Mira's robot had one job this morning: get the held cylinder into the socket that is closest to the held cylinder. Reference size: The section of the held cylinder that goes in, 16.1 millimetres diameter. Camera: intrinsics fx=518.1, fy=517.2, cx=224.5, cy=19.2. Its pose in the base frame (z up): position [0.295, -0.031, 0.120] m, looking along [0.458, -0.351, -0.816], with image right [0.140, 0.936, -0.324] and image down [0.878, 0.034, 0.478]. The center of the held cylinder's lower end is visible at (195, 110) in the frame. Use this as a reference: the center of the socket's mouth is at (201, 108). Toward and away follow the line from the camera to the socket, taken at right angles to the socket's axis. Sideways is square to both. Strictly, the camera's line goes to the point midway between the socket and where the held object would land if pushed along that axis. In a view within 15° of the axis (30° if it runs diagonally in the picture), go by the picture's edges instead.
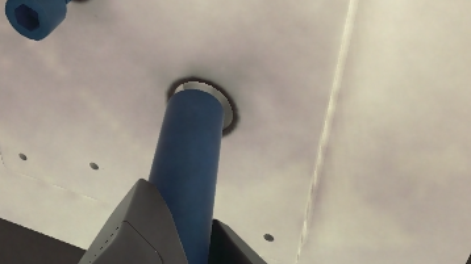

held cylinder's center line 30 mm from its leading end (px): (177, 207)
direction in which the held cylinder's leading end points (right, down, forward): [0.08, -0.56, 0.83]
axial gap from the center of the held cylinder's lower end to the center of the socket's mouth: 6.1 mm
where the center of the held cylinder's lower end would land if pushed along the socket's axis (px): (203, 96)
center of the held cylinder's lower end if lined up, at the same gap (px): (193, 122)
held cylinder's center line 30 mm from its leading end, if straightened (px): (144, 195)

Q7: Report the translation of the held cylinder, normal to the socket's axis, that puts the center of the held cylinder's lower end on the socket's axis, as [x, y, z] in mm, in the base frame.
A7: [4.4, -1.4, 0.0]

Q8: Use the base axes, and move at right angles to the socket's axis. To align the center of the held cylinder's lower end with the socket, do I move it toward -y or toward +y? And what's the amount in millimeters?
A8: -y, 1.4 mm

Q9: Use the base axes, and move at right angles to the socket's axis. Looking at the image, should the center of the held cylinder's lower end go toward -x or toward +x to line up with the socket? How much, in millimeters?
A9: +x, 4.4 mm

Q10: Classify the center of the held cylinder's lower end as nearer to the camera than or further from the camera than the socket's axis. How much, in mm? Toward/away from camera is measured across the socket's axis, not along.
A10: nearer, 4.4 mm

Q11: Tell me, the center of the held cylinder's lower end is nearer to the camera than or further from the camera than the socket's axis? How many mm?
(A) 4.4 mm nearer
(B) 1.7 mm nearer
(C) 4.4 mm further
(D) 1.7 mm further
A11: A

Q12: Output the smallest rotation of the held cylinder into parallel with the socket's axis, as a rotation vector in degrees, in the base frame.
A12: [13, -6, 0]

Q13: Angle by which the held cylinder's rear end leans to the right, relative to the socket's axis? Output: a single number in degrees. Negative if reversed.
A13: 14.4

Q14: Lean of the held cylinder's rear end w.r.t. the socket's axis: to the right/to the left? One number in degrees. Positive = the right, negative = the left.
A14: 14.4

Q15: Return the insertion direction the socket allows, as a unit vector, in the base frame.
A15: [0.00, 0.00, -1.00]
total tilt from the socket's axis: 14.6°
